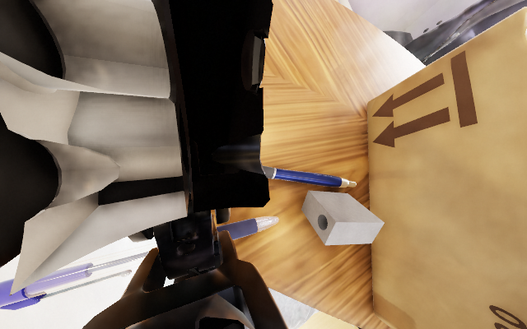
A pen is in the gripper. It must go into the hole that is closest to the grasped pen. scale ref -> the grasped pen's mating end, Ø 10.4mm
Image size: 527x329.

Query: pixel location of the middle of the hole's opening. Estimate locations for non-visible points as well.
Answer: (322, 222)
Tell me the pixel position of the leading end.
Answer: (277, 219)
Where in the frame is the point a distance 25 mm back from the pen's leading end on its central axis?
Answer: (244, 227)
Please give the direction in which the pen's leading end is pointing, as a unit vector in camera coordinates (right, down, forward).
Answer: [0.92, -0.10, 0.38]
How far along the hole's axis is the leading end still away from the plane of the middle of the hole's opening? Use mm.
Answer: 31 mm
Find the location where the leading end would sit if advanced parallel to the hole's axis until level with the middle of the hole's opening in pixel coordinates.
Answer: (314, 219)
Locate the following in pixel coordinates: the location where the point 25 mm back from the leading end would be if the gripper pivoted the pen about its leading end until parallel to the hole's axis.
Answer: (244, 218)
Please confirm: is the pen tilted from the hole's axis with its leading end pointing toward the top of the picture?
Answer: Yes
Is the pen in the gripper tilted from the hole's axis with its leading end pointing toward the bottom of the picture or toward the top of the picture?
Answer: Up
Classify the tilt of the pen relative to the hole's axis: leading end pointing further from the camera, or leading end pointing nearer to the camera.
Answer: Further
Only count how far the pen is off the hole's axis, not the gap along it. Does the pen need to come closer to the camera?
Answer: Yes.
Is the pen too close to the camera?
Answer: No.
